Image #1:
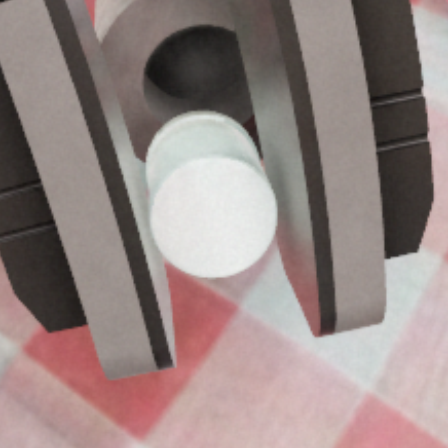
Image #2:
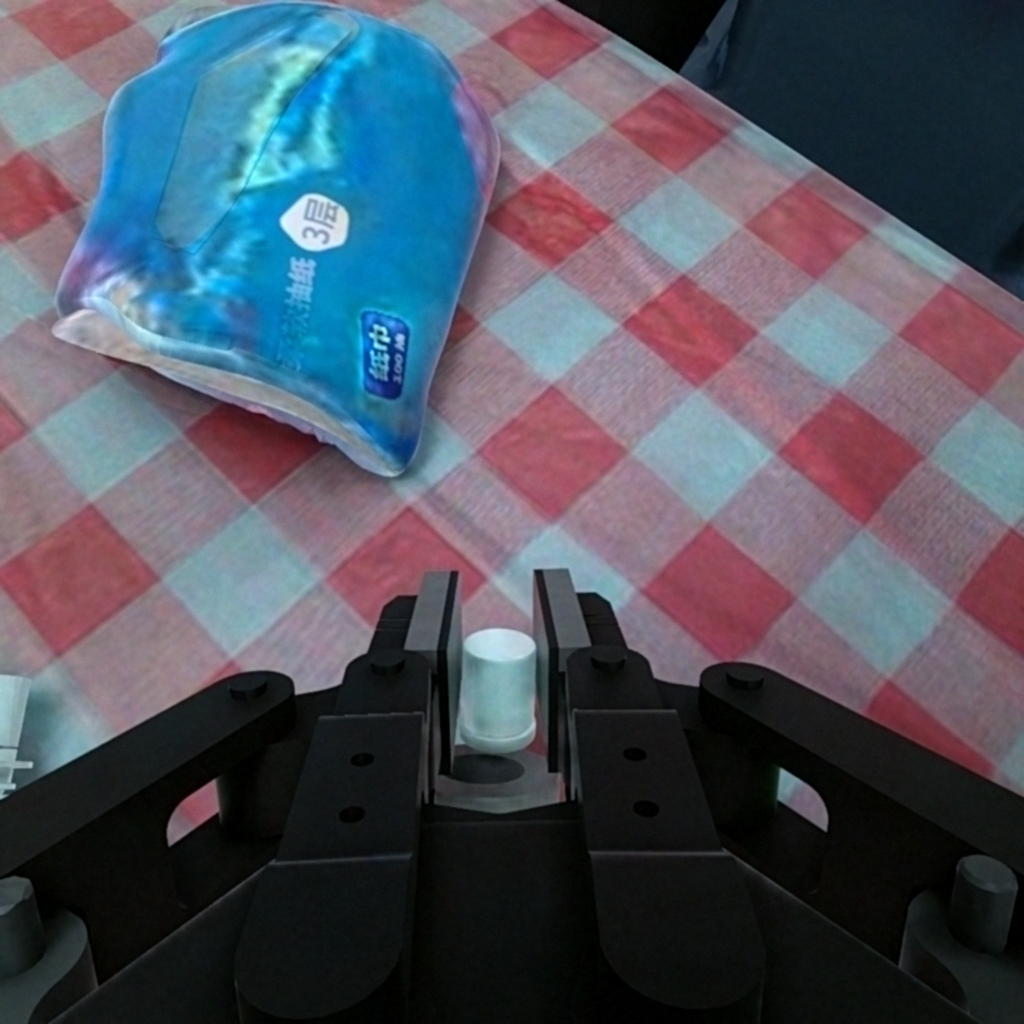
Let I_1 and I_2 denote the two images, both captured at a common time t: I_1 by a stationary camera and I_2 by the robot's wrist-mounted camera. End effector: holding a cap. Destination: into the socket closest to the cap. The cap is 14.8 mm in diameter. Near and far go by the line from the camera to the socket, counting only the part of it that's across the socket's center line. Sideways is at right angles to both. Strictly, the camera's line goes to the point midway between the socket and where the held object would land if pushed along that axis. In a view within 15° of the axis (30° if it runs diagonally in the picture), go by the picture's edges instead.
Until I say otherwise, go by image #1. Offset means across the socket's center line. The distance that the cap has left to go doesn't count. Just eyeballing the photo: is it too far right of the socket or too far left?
It's too far left.
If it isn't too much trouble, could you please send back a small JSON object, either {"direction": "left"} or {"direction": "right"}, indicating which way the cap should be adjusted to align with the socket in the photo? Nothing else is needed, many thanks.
{"direction": "right"}
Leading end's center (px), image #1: x=202, y=166
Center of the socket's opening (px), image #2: x=481, y=768
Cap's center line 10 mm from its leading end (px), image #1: x=208, y=191
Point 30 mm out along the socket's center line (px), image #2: x=489, y=604
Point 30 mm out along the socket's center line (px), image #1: x=241, y=230
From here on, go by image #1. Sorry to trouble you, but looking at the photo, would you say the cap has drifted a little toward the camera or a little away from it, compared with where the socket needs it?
away
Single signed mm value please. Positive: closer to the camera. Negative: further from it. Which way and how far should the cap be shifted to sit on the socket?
9.4
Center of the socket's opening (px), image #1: x=204, y=83
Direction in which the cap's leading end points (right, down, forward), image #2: [-0.03, 0.95, 0.30]
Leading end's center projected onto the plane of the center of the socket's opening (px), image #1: x=199, y=150
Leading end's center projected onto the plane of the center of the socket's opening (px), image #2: x=496, y=752
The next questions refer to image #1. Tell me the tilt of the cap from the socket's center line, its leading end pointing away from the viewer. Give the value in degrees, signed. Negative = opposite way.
16
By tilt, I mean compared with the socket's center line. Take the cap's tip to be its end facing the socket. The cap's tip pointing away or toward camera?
away
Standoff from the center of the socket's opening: 4.0 mm
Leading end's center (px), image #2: x=496, y=731
